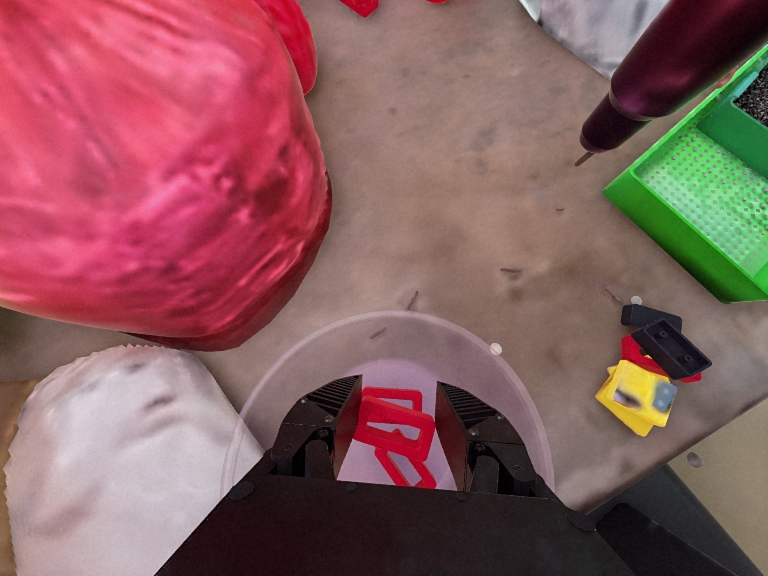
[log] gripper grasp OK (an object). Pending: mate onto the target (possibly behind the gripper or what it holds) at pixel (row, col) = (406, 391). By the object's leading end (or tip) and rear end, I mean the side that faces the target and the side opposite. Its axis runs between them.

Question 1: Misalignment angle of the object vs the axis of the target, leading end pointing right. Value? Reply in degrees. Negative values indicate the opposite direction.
2
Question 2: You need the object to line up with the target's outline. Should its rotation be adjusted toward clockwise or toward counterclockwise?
It should be adjusted toward counterclockwise.
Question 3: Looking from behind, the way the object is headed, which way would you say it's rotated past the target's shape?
Clockwise.
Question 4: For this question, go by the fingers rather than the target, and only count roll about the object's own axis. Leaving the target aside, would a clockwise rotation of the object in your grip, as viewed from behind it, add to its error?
Yes
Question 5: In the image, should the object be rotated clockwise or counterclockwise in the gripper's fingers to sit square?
counterclockwise
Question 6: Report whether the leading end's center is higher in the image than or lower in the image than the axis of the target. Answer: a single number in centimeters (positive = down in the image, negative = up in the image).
0.28
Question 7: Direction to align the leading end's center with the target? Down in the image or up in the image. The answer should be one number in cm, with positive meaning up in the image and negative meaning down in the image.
0.28
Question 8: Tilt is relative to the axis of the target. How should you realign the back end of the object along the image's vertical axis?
Tilt it up
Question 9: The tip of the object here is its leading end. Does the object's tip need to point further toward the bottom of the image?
Yes
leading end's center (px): (393, 423)
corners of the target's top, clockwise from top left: (361, 387), (423, 391), (421, 426), (359, 422)
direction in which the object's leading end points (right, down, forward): [0.04, 0.07, 1.00]
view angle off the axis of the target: 12°
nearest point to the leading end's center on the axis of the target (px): (392, 418)
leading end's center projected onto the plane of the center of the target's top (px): (392, 410)
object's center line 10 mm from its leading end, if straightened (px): (394, 428)
